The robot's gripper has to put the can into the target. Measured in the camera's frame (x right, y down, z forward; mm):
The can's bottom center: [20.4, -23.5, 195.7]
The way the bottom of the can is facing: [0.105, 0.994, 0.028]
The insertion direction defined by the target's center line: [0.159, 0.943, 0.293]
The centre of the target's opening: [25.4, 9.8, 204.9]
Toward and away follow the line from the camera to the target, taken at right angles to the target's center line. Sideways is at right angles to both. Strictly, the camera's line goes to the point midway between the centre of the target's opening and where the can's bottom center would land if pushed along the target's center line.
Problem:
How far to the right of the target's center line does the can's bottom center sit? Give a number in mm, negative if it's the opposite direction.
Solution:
0.5
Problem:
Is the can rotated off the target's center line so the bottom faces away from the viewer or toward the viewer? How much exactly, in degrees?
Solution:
toward, 16°
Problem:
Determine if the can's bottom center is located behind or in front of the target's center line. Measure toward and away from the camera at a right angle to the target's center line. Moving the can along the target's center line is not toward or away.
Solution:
behind
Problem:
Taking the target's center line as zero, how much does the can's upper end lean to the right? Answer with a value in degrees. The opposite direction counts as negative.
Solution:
2
